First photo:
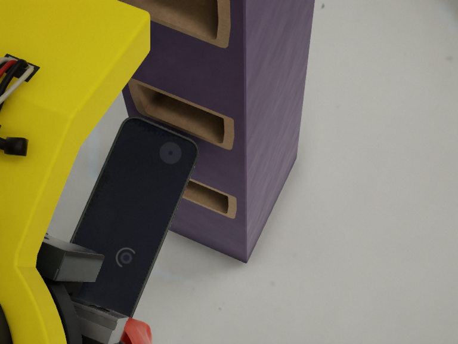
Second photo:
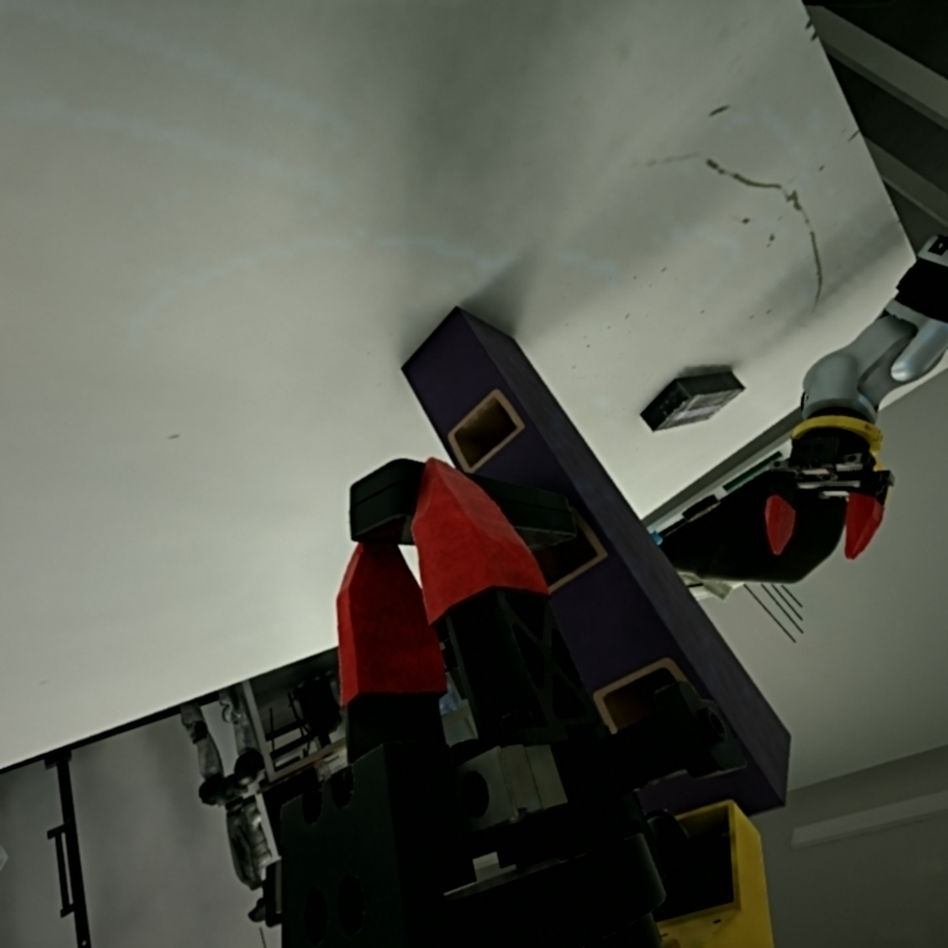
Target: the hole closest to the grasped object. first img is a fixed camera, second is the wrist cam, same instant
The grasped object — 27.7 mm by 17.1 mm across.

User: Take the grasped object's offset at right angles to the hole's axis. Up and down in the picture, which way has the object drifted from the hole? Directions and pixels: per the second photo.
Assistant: Up
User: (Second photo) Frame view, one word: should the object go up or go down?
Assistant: down
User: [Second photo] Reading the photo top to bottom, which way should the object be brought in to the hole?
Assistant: Toward the bottom
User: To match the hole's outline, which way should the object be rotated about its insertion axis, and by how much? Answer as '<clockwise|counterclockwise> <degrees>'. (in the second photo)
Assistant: counterclockwise 16
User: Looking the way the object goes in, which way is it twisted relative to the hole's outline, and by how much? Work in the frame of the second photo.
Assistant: Clockwise, 16°
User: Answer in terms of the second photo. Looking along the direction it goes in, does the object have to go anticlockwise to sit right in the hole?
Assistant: Yes
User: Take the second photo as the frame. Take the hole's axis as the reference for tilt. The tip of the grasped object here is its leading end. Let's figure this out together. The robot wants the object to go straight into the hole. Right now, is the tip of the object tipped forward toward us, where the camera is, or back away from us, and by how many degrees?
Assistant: Forward toward us, 6 degrees.
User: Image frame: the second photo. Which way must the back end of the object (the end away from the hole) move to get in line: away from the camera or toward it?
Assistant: Toward it
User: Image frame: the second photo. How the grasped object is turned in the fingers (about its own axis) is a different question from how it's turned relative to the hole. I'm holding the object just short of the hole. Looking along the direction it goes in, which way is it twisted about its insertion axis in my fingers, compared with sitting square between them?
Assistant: Clockwise
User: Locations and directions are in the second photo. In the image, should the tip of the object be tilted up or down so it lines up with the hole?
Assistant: up
